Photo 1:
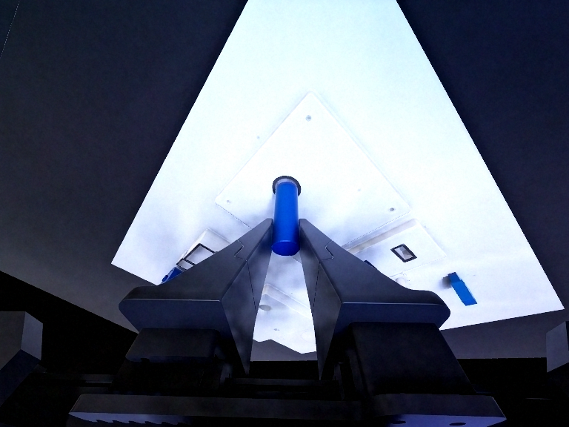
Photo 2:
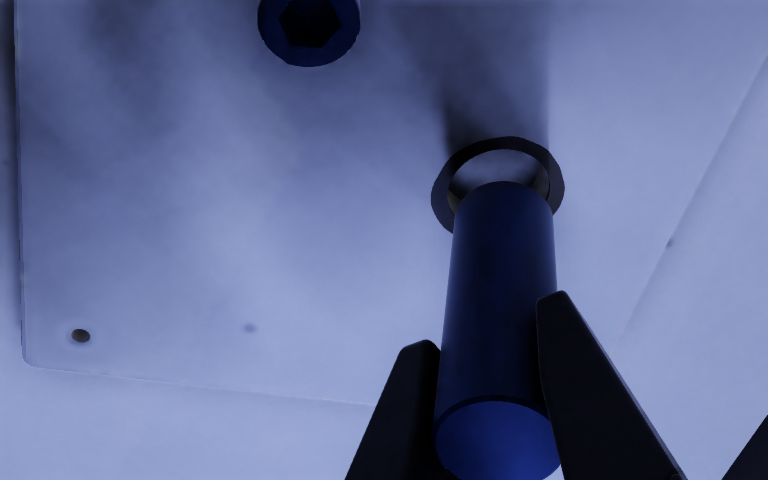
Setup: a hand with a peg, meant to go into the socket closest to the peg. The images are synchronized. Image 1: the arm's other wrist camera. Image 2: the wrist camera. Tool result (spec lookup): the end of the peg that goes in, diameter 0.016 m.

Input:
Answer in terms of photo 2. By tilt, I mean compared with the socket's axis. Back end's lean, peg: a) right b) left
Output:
b
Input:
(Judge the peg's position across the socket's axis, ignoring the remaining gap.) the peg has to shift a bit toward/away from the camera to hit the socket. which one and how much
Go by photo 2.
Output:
toward, 2.3 mm
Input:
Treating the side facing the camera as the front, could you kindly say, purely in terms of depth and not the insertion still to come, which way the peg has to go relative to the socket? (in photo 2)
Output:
Toward the front
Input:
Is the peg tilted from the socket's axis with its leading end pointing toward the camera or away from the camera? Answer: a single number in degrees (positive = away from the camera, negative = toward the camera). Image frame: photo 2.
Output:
6.6
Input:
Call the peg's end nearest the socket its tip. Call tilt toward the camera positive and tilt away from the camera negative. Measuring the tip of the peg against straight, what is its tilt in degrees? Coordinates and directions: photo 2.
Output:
-6.6°
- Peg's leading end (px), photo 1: [286, 189]
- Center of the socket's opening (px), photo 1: [286, 188]
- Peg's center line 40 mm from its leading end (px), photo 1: [286, 235]
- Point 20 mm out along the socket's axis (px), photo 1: [282, 204]
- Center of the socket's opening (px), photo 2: [498, 192]
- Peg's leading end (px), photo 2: [503, 221]
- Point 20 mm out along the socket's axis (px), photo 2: [519, 270]
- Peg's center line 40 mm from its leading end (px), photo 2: [497, 392]
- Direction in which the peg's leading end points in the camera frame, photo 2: [0.13, -0.56, 0.82]
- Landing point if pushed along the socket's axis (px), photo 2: [499, 204]
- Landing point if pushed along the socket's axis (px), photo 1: [287, 186]
